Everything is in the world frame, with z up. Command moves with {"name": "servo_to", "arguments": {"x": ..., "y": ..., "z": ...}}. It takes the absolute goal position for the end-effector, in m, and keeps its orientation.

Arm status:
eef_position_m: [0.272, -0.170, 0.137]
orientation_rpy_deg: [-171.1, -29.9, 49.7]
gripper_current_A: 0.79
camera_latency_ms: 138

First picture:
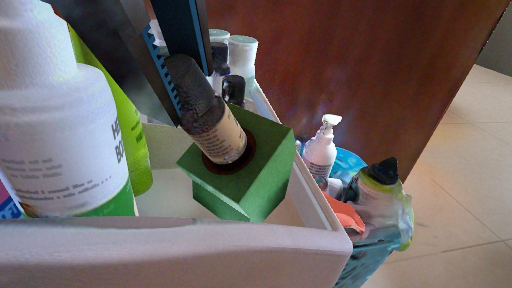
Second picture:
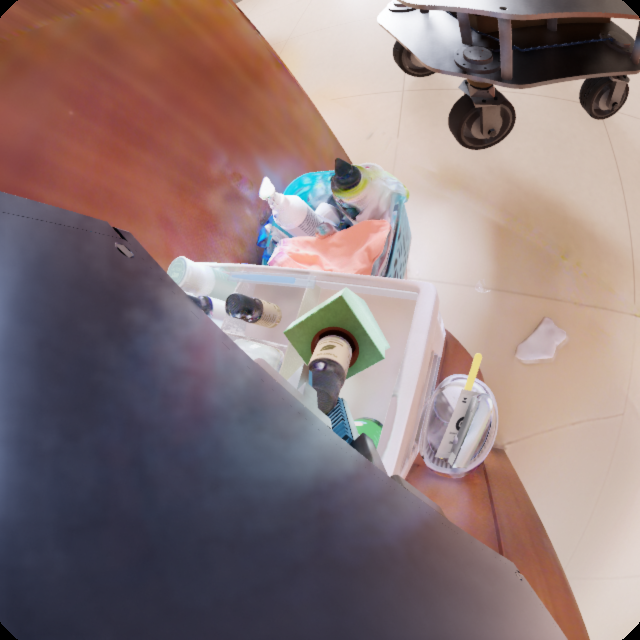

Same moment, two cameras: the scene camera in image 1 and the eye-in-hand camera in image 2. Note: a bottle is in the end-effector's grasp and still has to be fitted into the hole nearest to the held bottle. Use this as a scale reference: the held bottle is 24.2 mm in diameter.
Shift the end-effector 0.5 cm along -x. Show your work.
Now at [0.272, -0.170, 0.137]
Move by [-0.005, 0.000, 0.000]
x: 0.272 - 0.005 = 0.267
y: -0.170 + 0.000 = -0.170
z: 0.137 + 0.000 = 0.137
=> {"name": "servo_to", "arguments": {"x": 0.267, "y": -0.170, "z": 0.137}}
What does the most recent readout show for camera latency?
138 ms
